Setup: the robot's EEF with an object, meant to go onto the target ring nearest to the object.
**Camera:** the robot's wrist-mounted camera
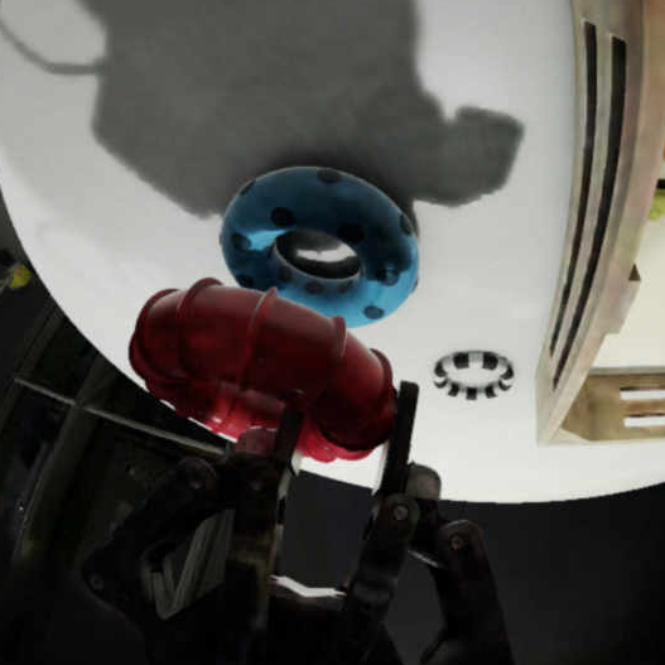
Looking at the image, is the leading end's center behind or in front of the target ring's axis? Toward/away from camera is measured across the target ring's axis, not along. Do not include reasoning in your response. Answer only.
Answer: In front
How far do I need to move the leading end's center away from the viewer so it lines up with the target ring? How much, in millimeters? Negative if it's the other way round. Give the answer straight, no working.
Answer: +9.2
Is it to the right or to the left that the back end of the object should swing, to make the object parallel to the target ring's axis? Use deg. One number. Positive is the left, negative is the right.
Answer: -1.1
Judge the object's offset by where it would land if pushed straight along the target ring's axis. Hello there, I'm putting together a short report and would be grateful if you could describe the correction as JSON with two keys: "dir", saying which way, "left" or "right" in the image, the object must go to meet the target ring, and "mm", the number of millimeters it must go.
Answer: {"dir": "right", "mm": 4.9}
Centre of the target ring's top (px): [309, 280]
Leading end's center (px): [272, 352]
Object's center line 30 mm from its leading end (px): [245, 426]
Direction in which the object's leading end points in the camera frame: [0.24, -0.81, 0.54]
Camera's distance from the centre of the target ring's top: 17.4 cm
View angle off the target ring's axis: 51.4°
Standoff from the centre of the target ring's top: 45.5 mm
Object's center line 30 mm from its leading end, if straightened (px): [247, 426]
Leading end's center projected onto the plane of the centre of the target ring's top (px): [303, 265]
